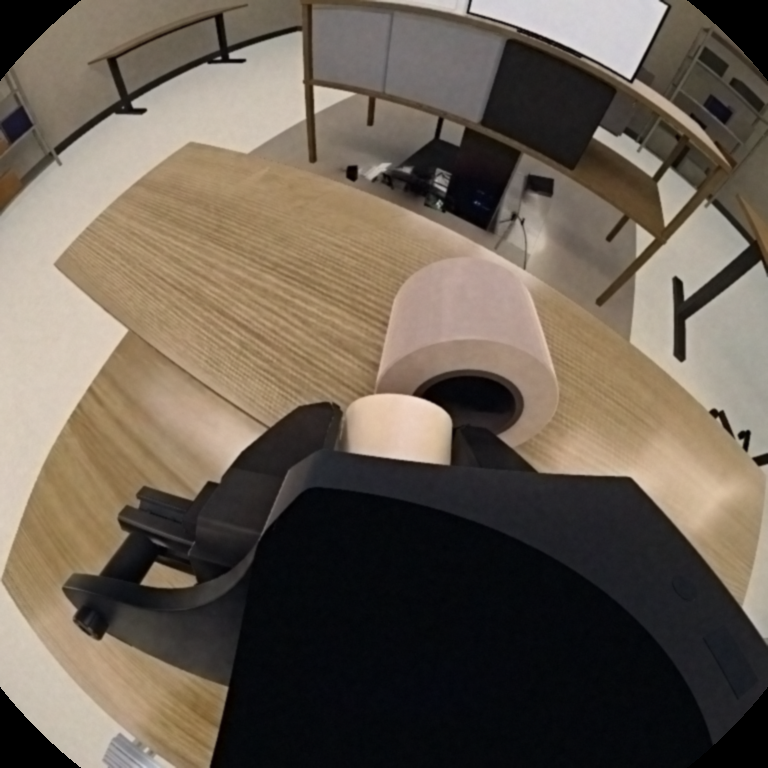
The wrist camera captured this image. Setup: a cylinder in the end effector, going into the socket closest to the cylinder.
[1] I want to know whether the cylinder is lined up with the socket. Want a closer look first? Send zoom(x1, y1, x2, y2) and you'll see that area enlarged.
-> zoom(130, 210, 560, 640)
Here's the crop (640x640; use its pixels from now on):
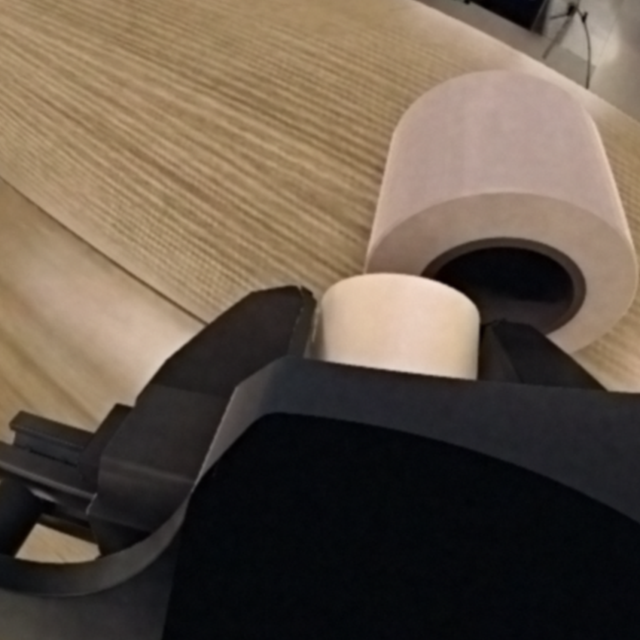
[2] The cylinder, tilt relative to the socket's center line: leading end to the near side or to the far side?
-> Near side
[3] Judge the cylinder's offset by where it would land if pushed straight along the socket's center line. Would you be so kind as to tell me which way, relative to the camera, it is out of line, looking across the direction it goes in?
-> Toward the camera
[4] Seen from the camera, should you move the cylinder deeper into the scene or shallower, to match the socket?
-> Deeper
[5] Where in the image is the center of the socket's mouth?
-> (501, 297)
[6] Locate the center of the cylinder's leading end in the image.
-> (400, 312)
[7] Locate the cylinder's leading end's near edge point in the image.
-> (394, 271)
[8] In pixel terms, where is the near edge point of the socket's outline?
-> (509, 246)
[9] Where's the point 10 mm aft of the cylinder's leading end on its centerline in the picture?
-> (393, 363)
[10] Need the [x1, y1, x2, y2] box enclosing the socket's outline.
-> [428, 246, 574, 337]
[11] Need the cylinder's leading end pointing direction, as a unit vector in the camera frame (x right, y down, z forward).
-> [0.13, -0.84, 0.53]
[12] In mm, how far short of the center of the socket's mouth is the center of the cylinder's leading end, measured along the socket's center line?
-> 10 mm
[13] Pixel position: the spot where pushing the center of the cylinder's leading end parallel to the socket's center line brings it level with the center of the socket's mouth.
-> (406, 271)
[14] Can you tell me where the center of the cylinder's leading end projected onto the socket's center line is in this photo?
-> (501, 338)
